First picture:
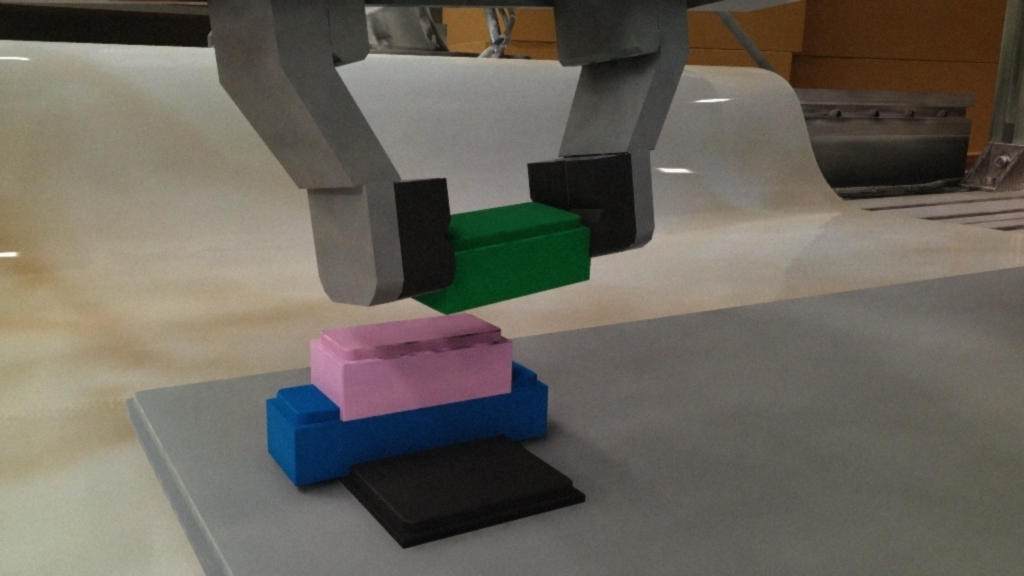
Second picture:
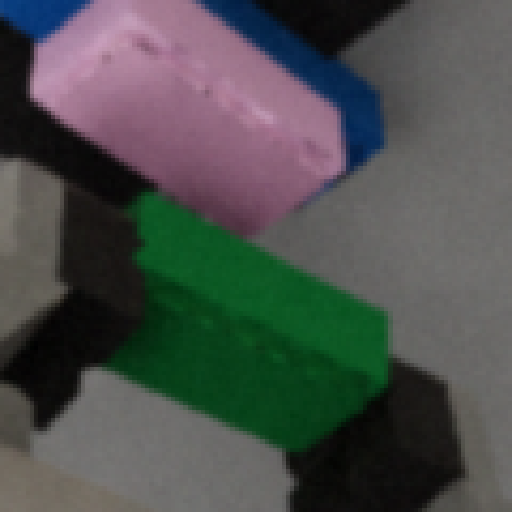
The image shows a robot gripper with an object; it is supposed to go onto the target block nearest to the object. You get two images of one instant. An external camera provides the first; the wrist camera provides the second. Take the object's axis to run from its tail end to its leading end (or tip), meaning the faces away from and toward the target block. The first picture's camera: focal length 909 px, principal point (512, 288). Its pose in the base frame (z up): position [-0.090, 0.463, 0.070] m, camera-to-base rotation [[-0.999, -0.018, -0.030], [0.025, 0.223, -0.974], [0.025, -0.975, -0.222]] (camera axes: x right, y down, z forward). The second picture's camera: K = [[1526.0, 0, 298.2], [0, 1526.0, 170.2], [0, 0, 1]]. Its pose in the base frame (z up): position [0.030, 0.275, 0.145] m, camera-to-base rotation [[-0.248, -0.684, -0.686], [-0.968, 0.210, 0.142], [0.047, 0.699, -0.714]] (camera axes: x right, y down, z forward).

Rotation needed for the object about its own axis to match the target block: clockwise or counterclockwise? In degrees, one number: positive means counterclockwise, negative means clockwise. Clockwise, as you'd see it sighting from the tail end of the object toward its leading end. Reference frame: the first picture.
-10
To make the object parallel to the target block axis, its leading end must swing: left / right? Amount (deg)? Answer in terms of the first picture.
0°
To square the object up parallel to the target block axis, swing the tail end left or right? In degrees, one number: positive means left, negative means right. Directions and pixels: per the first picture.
0
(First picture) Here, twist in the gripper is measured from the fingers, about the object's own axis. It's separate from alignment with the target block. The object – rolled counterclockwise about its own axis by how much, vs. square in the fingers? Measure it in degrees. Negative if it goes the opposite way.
1
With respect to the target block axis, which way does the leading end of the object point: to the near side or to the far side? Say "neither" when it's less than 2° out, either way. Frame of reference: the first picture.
Far side
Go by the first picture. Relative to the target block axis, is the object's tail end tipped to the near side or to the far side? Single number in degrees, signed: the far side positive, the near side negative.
-6
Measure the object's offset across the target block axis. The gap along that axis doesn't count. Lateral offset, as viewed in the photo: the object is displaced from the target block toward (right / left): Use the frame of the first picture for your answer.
Right
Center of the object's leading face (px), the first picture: (493, 283)
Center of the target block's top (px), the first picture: (412, 329)
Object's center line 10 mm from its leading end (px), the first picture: (494, 228)
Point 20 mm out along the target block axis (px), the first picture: (412, 217)
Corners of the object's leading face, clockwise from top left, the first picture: (390, 288), (531, 258), (590, 279), (446, 315)
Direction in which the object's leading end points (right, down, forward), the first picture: [-0.04, 0.95, 0.32]
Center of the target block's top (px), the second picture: (192, 147)
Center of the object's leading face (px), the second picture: (230, 291)
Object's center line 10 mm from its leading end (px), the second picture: (222, 365)
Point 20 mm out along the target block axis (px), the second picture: (191, 289)
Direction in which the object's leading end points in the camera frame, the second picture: [0.05, -0.73, 0.69]
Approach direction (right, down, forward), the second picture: [-0.05, -0.70, 0.71]
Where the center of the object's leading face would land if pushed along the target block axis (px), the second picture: (229, 233)
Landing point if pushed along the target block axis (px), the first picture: (492, 331)
